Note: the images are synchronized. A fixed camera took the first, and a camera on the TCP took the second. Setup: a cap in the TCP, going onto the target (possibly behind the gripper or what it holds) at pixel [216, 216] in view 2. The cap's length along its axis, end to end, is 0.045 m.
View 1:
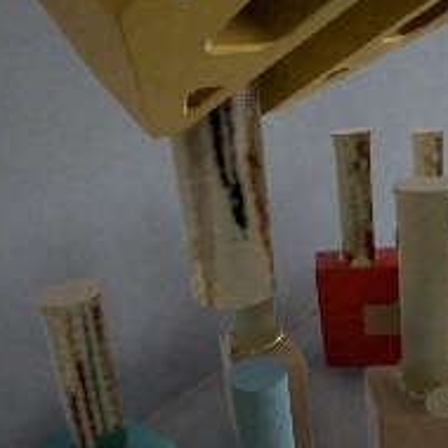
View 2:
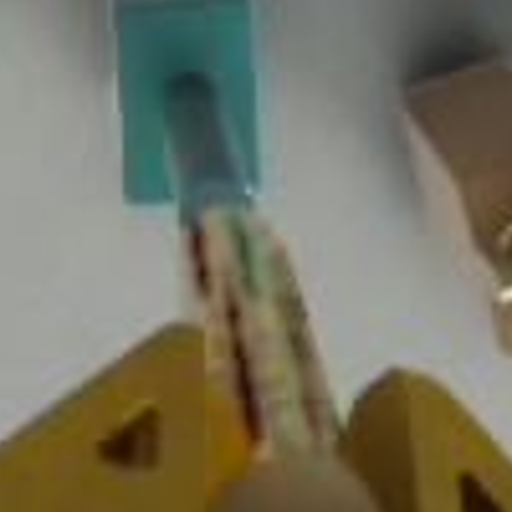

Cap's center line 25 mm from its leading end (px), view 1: [214, 125]
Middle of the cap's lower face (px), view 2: [227, 259]
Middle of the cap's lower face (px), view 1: [234, 289]
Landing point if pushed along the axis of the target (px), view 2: [213, 202]
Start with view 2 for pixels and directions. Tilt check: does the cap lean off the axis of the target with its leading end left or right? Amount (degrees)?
Right, 1°
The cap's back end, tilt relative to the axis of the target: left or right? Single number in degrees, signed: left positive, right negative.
1
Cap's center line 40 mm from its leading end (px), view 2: [280, 503]
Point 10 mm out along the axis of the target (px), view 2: [226, 255]
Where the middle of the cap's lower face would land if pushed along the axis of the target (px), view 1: [245, 372]
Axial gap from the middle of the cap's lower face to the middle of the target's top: 14.5 mm
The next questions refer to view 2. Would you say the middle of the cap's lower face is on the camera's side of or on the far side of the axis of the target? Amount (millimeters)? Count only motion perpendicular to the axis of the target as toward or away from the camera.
Camera's side, 1.8 mm
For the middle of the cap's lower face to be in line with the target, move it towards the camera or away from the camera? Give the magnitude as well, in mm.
Away, 1.8 mm
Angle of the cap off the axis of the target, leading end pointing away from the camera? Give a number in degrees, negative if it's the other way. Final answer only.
-1
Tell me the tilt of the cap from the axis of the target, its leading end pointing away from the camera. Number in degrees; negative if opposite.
-1
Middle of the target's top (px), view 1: [256, 372]
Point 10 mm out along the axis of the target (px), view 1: [249, 316]
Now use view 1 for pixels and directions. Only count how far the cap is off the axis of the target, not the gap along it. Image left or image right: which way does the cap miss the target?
Image left
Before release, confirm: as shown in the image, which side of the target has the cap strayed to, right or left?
Left
